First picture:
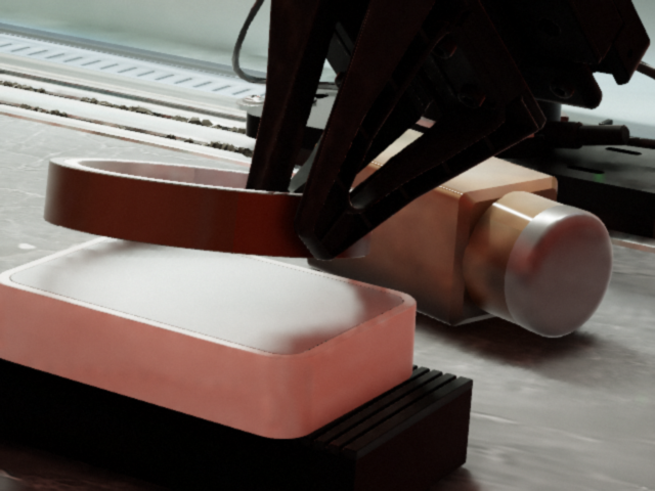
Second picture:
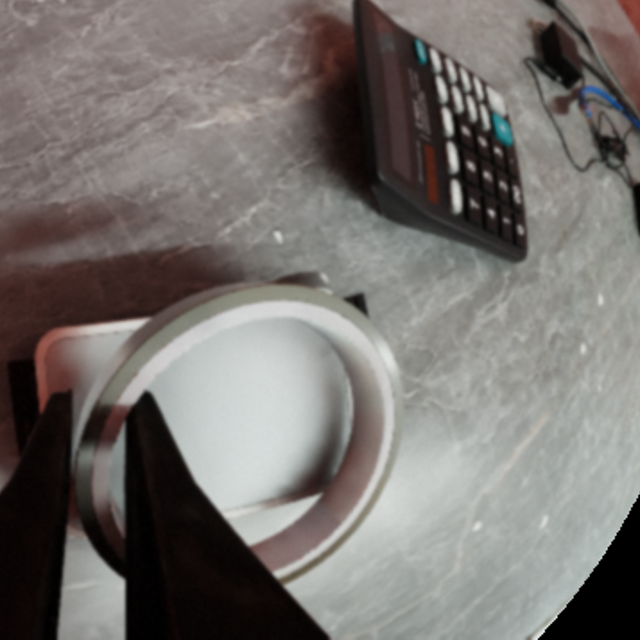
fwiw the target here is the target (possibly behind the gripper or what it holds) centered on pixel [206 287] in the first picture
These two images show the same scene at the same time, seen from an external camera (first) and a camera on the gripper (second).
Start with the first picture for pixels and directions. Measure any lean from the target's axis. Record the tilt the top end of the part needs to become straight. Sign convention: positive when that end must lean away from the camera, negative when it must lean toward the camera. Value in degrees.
-12°
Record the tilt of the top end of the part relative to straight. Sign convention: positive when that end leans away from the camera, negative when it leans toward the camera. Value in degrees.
12°
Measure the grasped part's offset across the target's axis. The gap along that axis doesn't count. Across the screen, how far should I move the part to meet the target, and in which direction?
0.6 mm to the right
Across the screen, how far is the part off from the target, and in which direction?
0.6 mm to the left
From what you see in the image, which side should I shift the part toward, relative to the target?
The right
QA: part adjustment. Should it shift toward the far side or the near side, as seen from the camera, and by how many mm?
Near side, 8.4 mm
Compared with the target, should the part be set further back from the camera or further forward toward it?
Further forward
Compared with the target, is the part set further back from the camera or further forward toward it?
Further back
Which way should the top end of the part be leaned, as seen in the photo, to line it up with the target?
Left
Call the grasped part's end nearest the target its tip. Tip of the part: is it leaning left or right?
Left.
